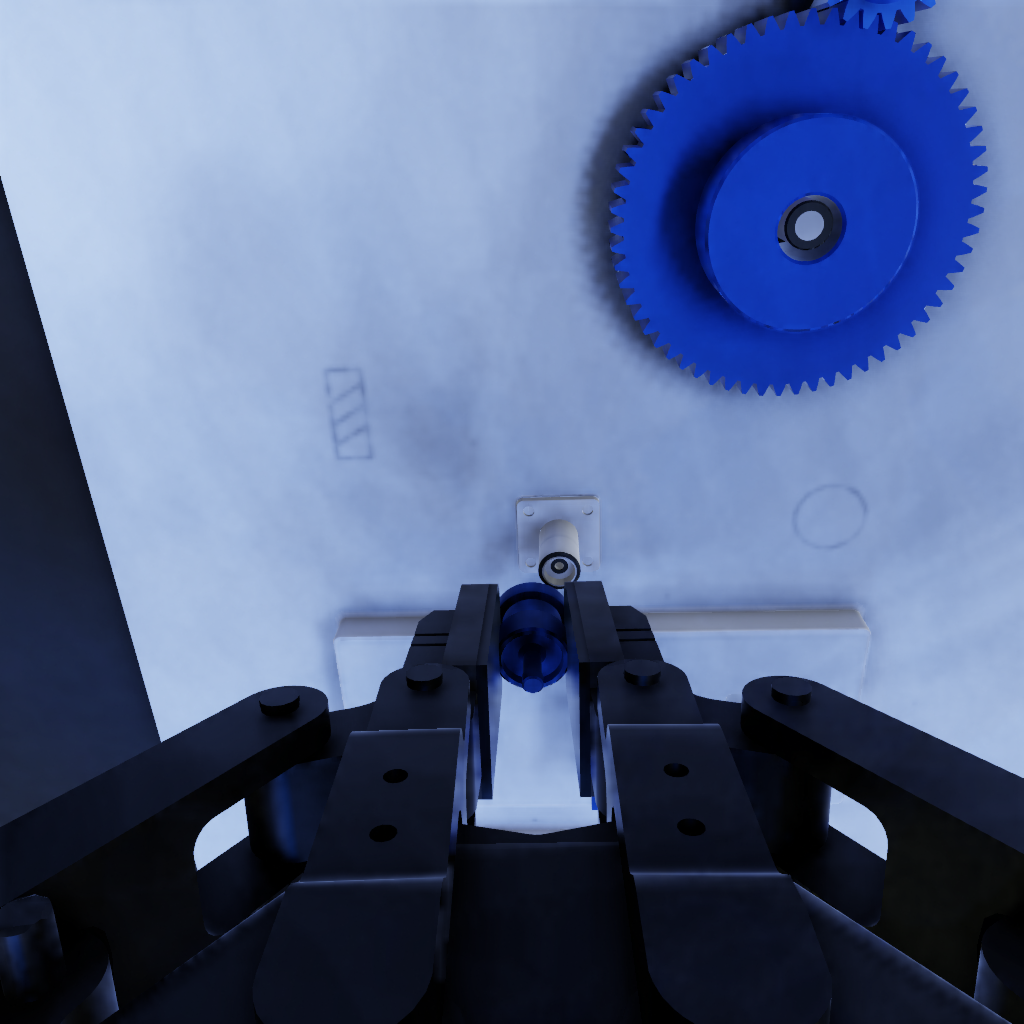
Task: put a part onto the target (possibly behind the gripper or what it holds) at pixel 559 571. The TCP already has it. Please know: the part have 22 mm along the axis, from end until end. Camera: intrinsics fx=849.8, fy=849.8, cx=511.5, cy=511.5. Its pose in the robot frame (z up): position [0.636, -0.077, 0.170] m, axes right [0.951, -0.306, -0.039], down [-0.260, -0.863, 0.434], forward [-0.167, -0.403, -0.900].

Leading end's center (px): [532, 612]
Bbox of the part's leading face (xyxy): [494, 580, 569, 643]
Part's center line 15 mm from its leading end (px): [532, 659]
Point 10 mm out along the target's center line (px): [560, 598]
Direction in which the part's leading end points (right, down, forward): [0.02, -0.45, 0.89]
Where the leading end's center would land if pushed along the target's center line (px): [532, 598]
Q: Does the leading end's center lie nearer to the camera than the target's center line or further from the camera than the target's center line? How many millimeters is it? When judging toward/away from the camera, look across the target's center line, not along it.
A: Further, 6.2 mm
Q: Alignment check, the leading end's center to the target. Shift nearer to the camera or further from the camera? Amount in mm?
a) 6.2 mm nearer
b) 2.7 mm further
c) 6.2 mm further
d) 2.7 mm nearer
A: a
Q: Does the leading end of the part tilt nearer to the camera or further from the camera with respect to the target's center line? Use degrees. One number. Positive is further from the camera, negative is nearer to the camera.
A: -1
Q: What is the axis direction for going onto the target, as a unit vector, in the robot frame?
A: [0.00, 0.00, -1.00]
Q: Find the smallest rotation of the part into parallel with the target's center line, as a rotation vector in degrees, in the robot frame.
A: [-1, -1, 0]
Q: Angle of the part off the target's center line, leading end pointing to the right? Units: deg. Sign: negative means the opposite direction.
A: -1
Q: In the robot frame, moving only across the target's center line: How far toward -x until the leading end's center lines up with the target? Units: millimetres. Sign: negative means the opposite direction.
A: -6.9
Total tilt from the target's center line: 2°
